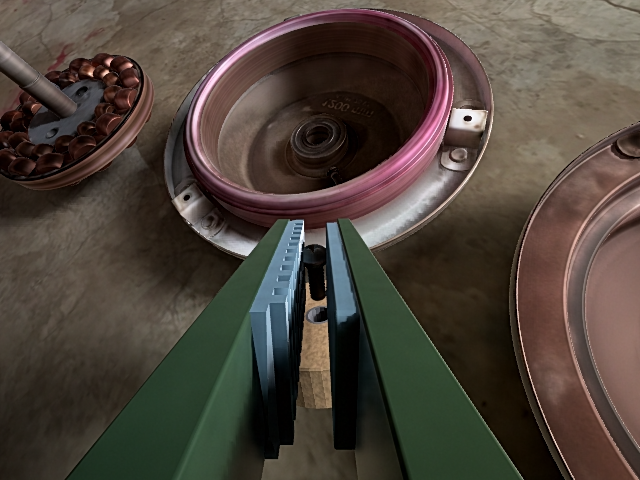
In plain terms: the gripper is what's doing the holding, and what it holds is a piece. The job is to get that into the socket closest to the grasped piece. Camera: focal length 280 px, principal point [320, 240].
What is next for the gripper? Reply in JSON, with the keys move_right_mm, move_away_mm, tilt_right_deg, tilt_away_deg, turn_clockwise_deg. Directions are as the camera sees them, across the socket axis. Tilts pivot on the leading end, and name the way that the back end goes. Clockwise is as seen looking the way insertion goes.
{"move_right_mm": -0.3, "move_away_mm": 4.8, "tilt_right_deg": -2, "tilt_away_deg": 5, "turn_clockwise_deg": 0}
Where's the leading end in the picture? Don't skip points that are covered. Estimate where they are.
[318, 296]
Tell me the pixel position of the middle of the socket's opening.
[319, 314]
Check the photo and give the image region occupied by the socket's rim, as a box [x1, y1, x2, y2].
[307, 307, 331, 322]
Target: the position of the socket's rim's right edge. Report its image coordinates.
[331, 312]
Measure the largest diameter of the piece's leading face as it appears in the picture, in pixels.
16
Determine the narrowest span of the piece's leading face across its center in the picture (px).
10
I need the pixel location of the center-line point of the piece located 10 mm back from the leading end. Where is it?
[315, 267]
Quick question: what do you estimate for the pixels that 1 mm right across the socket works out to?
3.1
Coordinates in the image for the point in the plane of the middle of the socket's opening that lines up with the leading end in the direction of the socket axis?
[322, 323]
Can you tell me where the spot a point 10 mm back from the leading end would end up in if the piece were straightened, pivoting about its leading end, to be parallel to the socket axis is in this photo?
[313, 266]
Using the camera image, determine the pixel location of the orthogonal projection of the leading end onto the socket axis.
[315, 288]
